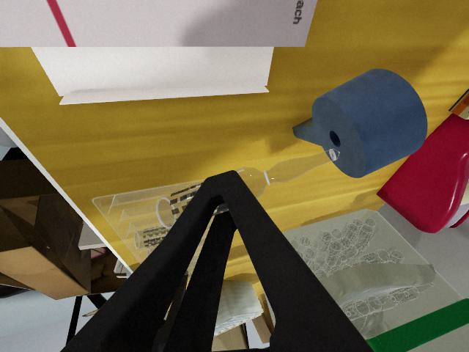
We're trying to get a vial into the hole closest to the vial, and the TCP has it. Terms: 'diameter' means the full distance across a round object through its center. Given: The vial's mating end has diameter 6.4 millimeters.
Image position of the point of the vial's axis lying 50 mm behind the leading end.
(229,190)

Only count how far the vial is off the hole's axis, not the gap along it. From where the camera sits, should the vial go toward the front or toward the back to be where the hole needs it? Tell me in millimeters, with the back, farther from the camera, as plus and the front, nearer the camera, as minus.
+7 mm

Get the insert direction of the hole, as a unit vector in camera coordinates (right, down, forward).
[0.89, -0.45, -0.11]

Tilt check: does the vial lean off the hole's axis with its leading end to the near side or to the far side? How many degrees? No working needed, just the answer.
near side, 3°

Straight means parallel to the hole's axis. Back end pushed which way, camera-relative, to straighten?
Toward the camera.

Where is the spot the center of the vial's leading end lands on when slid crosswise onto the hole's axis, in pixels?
(327,142)

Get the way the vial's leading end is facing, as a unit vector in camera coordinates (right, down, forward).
[0.93, -0.33, -0.18]

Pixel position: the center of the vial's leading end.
(339,152)

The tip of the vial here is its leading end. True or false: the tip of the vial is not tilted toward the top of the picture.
True

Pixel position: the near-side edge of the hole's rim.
(338,136)

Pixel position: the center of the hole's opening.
(334,138)

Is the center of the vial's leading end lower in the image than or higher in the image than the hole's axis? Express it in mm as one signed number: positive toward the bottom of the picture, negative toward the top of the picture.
6

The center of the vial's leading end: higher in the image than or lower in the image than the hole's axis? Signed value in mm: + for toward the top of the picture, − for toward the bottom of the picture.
-6

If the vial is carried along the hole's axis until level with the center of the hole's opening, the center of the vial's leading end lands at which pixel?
(347,148)

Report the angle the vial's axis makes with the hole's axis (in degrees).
8°
